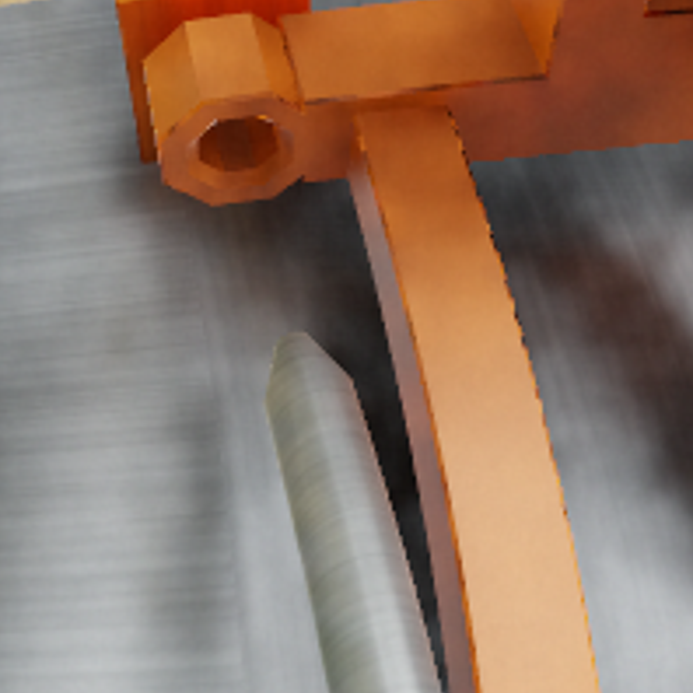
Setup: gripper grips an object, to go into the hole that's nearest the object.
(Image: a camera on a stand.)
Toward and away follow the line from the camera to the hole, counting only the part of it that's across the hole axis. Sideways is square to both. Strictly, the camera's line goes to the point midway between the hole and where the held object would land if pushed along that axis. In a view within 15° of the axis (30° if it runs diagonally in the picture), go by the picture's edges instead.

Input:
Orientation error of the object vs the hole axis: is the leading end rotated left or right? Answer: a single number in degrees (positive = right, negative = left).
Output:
-5
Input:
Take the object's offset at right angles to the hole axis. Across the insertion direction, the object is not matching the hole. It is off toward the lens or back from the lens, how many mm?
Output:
Toward the lens, 3.4 mm.
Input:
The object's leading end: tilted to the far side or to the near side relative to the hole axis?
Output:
Far side
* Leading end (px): (292,342)
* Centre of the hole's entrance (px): (239,153)
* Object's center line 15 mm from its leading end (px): (343,523)
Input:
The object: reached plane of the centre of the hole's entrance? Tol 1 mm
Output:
No
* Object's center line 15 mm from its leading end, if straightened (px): (326,553)
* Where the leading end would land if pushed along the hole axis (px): (246,122)
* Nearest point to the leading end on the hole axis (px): (282,369)
